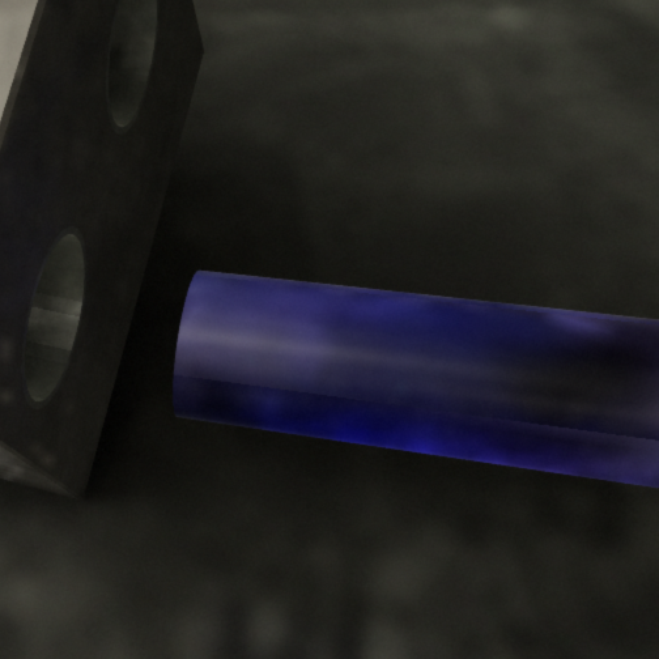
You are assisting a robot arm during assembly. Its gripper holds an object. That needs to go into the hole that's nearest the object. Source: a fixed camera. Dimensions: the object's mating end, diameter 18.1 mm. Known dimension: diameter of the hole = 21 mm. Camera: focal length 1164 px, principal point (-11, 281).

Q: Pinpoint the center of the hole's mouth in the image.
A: (56, 318)
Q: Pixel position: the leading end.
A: (185, 343)
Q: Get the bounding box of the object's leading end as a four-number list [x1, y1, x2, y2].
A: [171, 270, 197, 417]
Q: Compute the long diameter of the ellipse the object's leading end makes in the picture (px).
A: 148 px
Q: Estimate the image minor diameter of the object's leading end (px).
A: 22 px
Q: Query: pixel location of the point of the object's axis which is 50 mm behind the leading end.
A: (657, 393)
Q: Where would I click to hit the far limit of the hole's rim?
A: (78, 322)
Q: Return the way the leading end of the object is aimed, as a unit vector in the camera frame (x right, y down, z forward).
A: [-0.95, -0.09, 0.31]
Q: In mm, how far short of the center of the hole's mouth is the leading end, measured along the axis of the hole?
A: 16.3 mm
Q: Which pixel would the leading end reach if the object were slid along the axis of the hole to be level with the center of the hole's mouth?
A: (56, 315)
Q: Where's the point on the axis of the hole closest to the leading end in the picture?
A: (184, 345)
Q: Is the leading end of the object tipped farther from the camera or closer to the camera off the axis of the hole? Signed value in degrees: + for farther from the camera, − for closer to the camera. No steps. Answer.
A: -2
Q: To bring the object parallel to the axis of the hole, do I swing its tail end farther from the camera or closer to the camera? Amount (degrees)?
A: Closer, 2 deg
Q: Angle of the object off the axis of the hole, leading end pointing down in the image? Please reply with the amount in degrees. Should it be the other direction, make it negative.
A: 6
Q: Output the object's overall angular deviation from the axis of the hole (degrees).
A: 6 deg
